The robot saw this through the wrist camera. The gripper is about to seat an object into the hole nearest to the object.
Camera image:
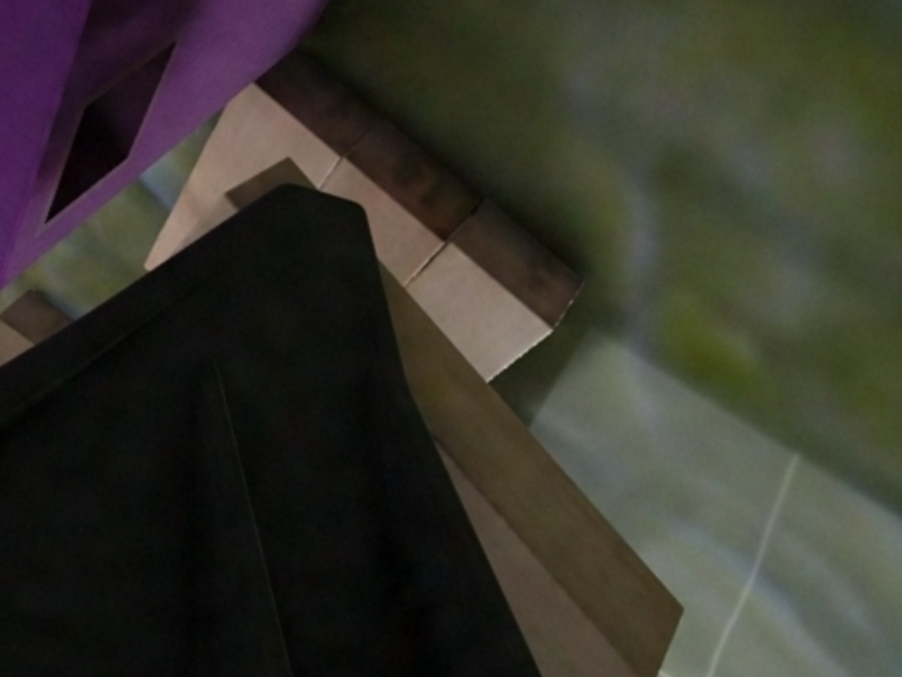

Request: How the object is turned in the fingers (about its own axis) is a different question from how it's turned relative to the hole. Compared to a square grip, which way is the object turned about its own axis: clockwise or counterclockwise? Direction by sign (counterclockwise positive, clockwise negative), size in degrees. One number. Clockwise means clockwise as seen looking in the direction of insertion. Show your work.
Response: Across its leading end, its midline runs from x=168, y=274 to x=257, y=172
Square in the fingers, that would run from x=173, y=271 to x=252, y=175
So it's rolled about 6° clockwise
Answer: -6

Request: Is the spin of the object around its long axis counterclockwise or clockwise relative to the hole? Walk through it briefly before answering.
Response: Across its leading end, its midline runs from x=168, y=274 to x=257, y=172
Matched to the hole, that would run from x=180, y=266 to x=244, y=180
So it's rolled about 12° clockwise
Answer: clockwise

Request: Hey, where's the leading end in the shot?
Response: x=210, y=226

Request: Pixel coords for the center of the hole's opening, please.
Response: x=108, y=135

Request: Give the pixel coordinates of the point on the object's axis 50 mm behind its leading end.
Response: x=464, y=523

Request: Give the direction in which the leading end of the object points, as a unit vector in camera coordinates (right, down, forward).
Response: [-0.65, -0.75, 0.10]

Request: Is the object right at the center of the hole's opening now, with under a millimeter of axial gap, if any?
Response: no

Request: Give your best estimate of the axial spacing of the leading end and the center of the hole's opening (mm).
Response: 18.2 mm

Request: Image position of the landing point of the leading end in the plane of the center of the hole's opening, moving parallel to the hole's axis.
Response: x=107, y=136
